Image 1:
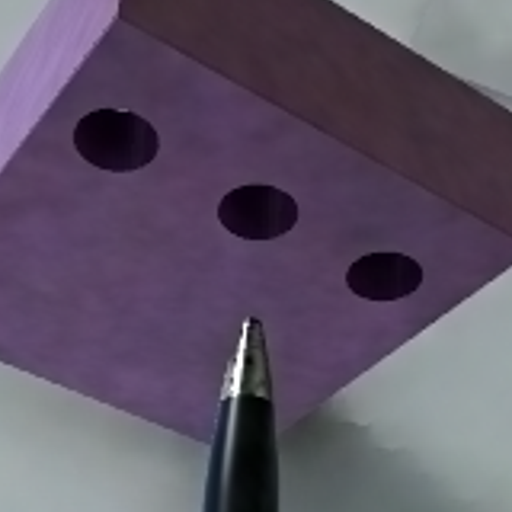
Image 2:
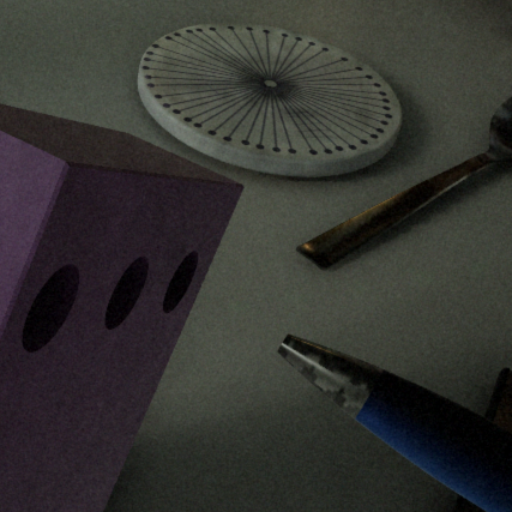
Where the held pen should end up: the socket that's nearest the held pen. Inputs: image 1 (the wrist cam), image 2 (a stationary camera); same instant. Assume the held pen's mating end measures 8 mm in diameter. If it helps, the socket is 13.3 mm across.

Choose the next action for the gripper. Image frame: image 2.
Swing the held pen's rear end 4.0 degrees toward the top of the picture and 3.7 degrees to the near side, pivoting on its leading end. Shift the held pen 0.41 cm toward the bottom of the picture and 0.47 cm to the far side. Then push it straight in.
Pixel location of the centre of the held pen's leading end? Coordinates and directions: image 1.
(251, 323)
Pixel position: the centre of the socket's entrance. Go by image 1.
(257, 213)
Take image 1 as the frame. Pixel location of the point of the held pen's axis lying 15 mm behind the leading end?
(246, 411)
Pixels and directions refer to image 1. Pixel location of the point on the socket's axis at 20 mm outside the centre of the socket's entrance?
(253, 311)
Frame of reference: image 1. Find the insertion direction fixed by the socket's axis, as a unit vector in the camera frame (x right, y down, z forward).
[0.06, -0.90, 0.42]
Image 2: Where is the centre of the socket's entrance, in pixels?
(127, 293)
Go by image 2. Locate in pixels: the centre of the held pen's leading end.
(283, 343)
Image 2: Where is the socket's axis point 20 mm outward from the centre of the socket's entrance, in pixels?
(234, 348)
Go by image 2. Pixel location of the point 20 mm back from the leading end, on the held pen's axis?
(403, 414)
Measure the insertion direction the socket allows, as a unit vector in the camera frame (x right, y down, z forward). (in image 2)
[-0.85, -0.42, 0.32]
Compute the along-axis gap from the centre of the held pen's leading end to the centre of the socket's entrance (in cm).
2.70 cm
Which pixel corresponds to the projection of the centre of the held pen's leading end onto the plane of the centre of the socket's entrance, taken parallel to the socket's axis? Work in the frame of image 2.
(130, 266)
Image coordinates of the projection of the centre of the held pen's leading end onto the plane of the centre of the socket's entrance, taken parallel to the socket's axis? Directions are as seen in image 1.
(257, 186)
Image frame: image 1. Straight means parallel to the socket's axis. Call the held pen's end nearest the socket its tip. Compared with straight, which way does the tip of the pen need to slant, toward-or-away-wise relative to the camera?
Away from the camera
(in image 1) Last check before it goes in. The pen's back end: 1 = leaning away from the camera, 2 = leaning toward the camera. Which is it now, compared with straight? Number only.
1
